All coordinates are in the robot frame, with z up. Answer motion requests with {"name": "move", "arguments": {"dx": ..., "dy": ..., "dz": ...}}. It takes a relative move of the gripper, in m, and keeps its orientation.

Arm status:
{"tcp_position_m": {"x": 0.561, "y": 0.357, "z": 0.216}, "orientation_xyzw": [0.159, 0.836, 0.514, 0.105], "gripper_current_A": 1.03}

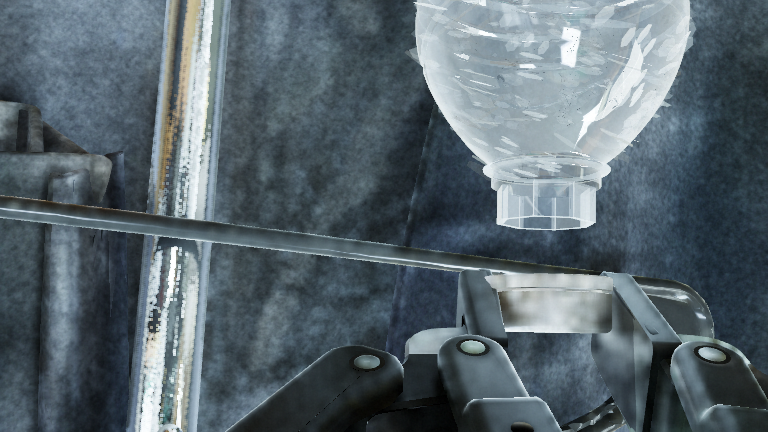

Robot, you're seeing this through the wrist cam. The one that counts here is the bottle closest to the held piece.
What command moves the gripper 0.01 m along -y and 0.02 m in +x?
{"name": "move", "arguments": {"dx": 0.020, "dy": -0.010, "dz": 0.000}}
